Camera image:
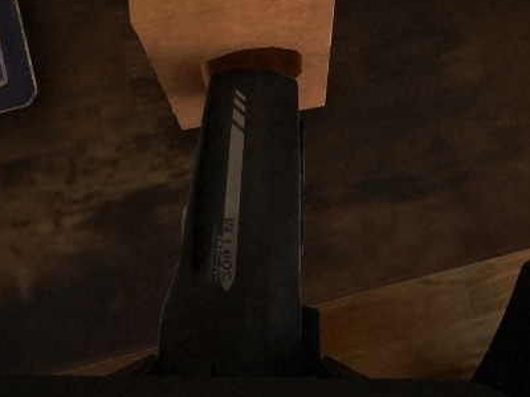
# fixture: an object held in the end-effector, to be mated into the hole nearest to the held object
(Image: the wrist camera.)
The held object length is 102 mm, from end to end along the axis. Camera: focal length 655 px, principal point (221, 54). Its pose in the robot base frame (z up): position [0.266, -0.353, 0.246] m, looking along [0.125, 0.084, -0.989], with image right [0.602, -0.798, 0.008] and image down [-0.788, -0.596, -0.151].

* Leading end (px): (253, 86)
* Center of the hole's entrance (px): (249, 72)
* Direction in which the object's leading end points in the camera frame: [0.08, -0.87, 0.49]
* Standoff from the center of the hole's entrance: 4.8 mm
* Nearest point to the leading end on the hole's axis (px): (252, 87)
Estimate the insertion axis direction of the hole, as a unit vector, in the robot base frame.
[0.67, 0.67, -0.31]
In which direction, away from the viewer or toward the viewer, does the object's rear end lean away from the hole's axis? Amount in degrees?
4 degrees toward
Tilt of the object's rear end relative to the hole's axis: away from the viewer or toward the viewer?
Toward
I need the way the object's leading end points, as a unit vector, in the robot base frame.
[0.79, 0.50, -0.35]
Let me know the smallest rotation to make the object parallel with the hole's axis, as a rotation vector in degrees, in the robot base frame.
[4, 1, 12]
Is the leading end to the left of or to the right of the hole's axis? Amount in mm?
0.5 mm right
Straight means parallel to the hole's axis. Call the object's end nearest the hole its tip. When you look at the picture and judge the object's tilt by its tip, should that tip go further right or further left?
The tip should go further left.
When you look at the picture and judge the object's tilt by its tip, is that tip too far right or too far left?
The tip is too far right.
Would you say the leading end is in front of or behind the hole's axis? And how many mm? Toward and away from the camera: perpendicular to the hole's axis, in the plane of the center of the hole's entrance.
0.8 mm in front
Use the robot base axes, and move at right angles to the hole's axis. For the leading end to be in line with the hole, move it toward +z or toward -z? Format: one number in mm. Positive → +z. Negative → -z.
-0.8
